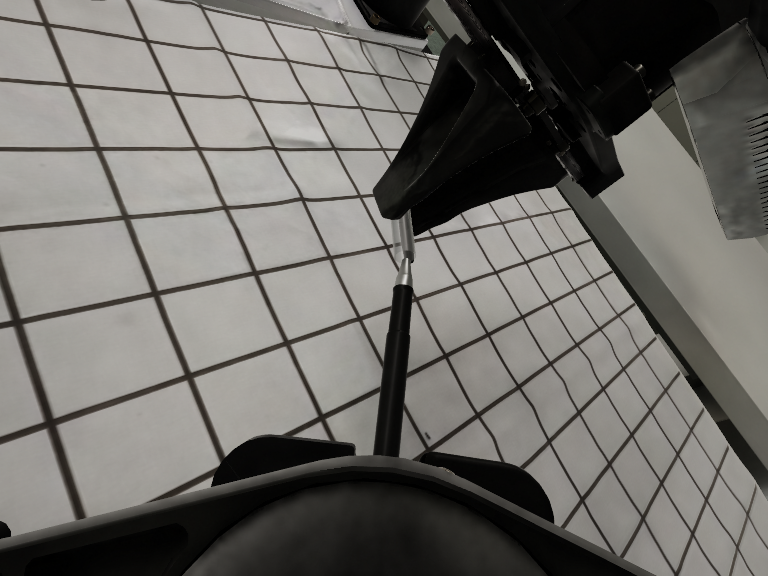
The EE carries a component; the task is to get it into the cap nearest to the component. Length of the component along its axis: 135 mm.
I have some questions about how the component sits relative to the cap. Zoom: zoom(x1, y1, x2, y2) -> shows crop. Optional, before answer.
zoom(340, 210, 450, 320)
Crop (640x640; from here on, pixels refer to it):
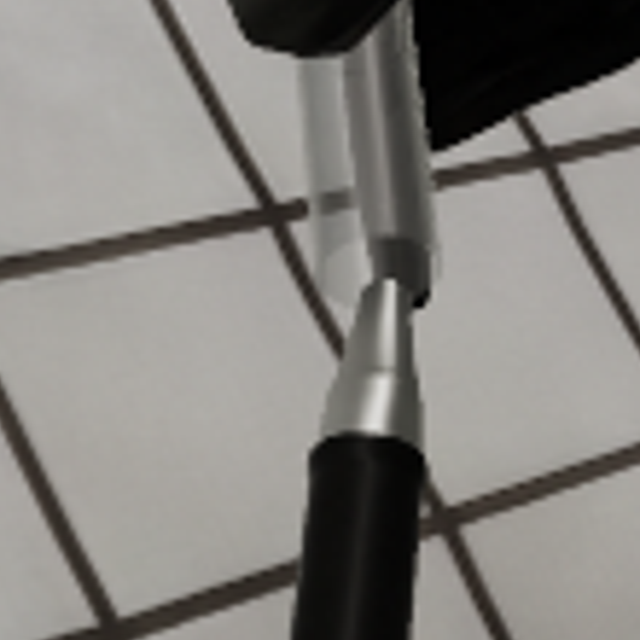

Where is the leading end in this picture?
[386, 290]

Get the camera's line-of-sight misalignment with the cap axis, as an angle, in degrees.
55°

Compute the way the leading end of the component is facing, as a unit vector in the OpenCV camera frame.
[0.11, -0.83, 0.54]

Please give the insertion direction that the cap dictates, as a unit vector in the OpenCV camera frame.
[-0.07, -0.85, 0.52]

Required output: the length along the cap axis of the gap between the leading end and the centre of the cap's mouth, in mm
4.1 mm

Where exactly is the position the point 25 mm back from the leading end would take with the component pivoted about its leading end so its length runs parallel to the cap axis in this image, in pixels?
[419, 587]

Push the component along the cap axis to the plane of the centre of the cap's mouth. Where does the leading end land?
[381, 246]

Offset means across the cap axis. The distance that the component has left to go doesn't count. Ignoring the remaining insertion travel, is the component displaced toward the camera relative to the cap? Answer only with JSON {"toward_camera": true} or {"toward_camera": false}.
{"toward_camera": true}

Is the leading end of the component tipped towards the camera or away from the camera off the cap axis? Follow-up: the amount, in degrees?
Away, 3°

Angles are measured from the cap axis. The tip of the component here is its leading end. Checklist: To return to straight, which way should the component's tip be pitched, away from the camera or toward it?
The tip should be pitched 3° toward the camera.

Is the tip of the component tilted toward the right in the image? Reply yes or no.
yes

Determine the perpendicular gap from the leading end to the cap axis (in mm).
3.5 mm
